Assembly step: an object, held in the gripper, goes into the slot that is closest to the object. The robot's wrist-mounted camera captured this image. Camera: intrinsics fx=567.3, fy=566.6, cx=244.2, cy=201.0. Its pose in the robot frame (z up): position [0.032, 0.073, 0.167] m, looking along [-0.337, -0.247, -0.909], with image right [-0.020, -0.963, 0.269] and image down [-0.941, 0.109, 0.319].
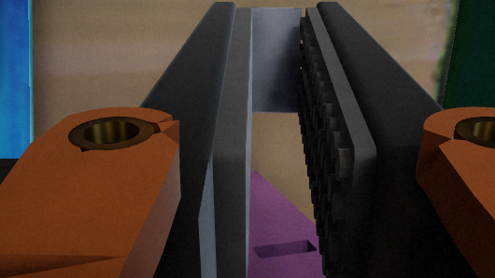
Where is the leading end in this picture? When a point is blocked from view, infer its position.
(273,113)
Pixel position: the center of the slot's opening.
(284,248)
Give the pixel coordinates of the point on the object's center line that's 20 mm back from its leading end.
(275,8)
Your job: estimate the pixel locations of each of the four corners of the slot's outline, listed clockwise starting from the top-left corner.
(251,247), (307,239), (318,250), (260,258)
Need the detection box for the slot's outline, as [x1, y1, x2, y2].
[251, 239, 318, 258]
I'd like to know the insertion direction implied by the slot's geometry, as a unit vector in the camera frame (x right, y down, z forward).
[0.02, 0.94, 0.34]
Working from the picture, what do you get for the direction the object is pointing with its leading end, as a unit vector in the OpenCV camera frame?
[0.00, 0.99, 0.16]
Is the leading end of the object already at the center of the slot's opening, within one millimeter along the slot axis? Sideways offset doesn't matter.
no
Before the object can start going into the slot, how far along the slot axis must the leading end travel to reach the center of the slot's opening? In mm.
30 mm
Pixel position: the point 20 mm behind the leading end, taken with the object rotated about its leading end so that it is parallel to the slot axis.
(273,7)
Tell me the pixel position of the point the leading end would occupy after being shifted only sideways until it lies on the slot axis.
(285,111)
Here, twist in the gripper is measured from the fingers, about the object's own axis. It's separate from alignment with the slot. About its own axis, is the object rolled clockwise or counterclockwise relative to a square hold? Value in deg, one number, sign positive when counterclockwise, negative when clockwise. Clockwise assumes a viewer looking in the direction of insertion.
7
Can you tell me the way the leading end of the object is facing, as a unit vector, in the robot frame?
[-0.98, 0.07, 0.17]
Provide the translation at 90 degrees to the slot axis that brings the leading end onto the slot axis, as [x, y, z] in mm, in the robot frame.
[0.0, -2.7, -0.7]
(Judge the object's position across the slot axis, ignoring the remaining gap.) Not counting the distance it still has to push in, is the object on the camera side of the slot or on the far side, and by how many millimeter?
On the camera side, 2 mm.
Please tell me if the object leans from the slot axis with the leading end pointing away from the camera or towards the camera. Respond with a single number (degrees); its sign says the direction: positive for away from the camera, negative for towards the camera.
-10
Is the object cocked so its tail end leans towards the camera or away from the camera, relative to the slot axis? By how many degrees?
away, 10°
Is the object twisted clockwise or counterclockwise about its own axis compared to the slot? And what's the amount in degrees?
clockwise, 10°
